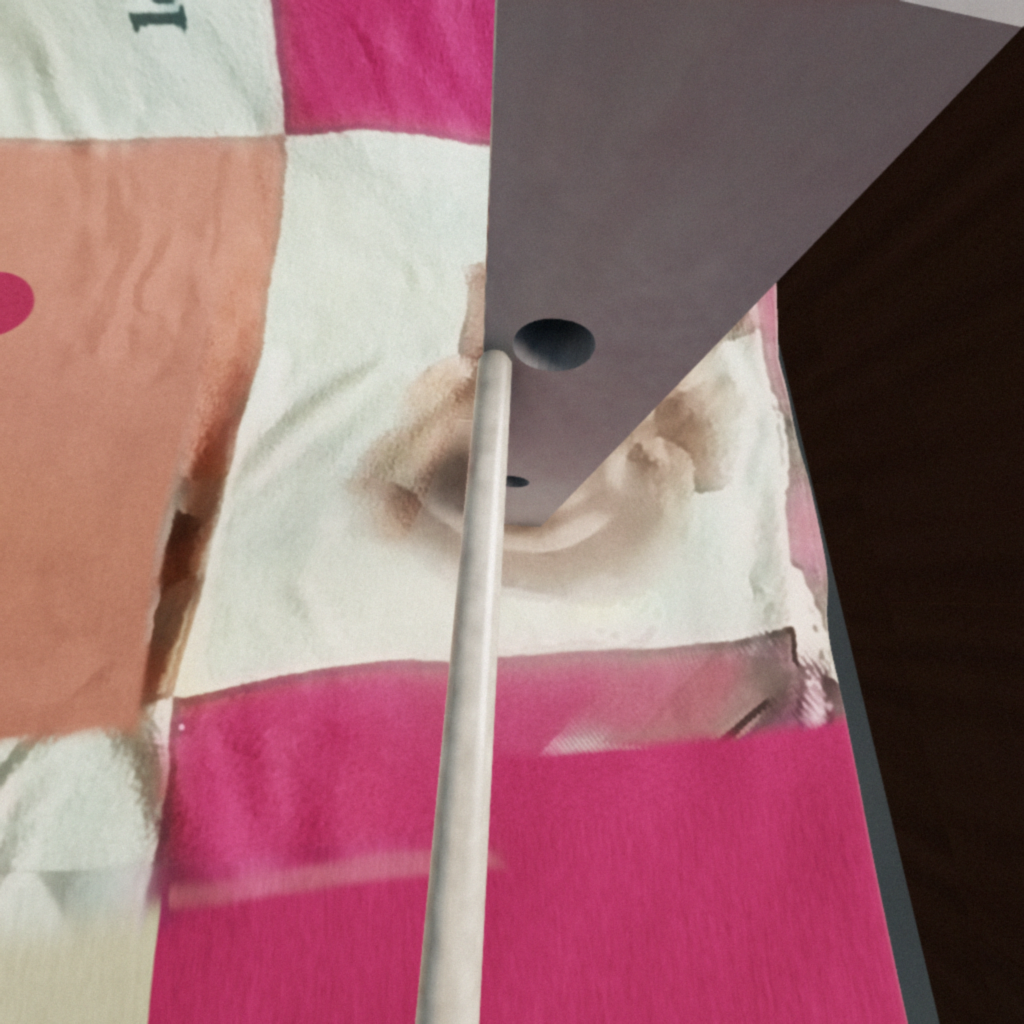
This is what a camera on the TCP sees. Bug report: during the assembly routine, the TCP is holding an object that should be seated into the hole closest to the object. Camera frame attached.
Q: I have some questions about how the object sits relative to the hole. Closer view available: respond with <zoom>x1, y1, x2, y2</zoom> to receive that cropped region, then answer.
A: <zoom>280, 210, 620, 550</zoom>
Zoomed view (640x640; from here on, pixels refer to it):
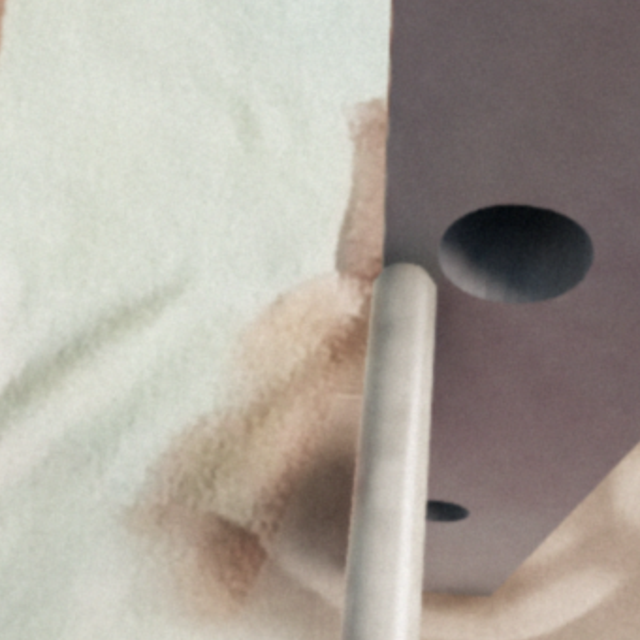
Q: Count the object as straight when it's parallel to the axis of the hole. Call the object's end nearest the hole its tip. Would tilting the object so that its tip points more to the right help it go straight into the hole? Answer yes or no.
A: yes
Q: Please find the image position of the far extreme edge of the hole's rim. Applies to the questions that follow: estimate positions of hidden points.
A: (505, 303)
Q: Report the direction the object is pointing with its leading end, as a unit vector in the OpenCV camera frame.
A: [0.06, -0.98, 0.21]
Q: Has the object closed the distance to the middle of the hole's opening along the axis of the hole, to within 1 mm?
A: yes
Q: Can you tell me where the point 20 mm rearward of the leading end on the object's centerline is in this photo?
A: (386, 545)
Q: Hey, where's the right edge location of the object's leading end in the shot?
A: (438, 279)
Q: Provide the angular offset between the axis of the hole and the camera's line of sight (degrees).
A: 54.2°
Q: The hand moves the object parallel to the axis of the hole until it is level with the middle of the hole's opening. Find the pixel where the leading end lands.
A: (406, 275)
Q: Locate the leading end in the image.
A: (405, 277)
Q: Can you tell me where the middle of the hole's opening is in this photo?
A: (514, 258)
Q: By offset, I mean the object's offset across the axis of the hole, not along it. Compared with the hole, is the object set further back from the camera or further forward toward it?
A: Further back
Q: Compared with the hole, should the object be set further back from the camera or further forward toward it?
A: Further forward
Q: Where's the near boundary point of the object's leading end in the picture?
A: (405, 257)
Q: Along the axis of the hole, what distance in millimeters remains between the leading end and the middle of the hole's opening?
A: 0 mm
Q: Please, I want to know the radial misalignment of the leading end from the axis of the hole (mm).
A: 8 mm
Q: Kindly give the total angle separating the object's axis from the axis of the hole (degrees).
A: 1.8°
